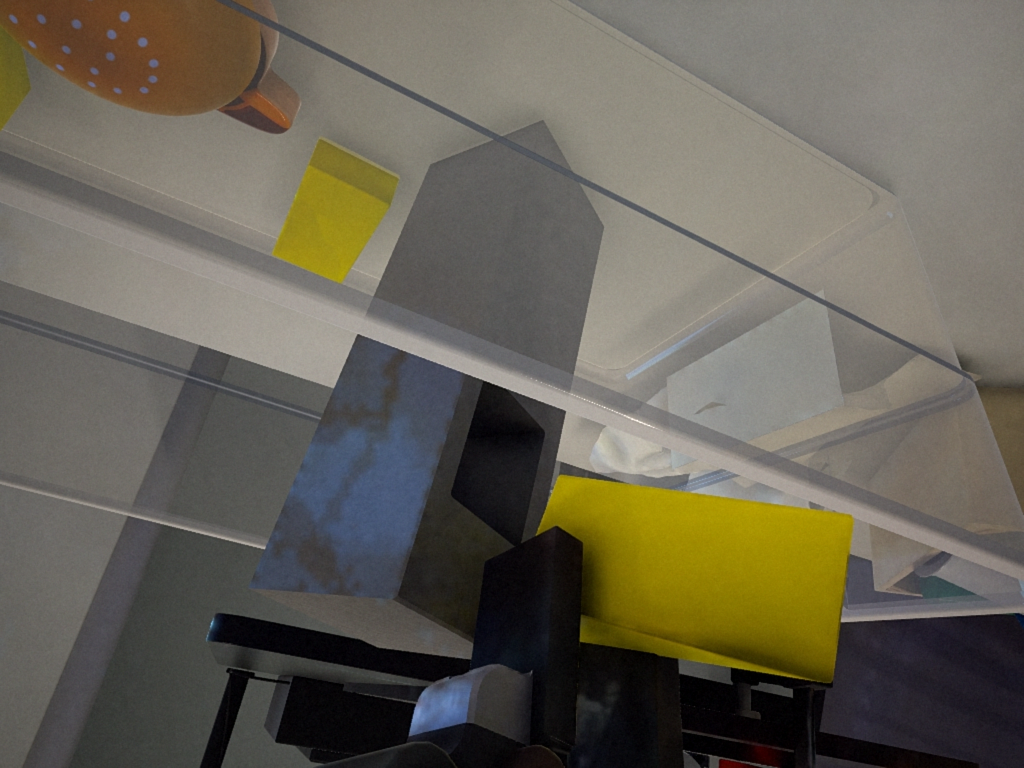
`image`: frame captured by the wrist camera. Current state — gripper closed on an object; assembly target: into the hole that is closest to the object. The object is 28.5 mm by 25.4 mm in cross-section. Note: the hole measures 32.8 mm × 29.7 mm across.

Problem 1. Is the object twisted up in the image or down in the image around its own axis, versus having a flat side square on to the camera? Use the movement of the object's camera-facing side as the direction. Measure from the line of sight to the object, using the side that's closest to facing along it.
up

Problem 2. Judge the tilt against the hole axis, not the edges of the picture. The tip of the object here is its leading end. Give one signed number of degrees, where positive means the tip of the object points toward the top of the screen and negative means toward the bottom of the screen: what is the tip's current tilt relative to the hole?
9

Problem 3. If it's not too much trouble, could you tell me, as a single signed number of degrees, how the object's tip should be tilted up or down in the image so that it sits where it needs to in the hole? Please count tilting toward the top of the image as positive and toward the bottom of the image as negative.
-9°

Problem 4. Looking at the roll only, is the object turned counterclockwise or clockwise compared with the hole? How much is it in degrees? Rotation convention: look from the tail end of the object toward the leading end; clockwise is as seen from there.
clockwise, 3°

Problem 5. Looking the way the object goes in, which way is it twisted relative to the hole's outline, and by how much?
Clockwise, 3°

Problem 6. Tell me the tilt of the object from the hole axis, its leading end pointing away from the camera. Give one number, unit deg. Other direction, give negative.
1
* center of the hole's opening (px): [503, 459]
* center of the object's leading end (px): [558, 557]
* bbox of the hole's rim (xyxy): [449, 367, 545, 550]
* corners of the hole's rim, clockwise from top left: [487, 367], [545, 431], [519, 550], [449, 495]
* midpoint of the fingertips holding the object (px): [576, 582]
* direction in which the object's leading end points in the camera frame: [-0.83, -0.04, 0.56]
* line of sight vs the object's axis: 62°
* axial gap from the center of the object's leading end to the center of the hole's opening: 13.3 mm
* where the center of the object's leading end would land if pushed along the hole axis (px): [508, 555]
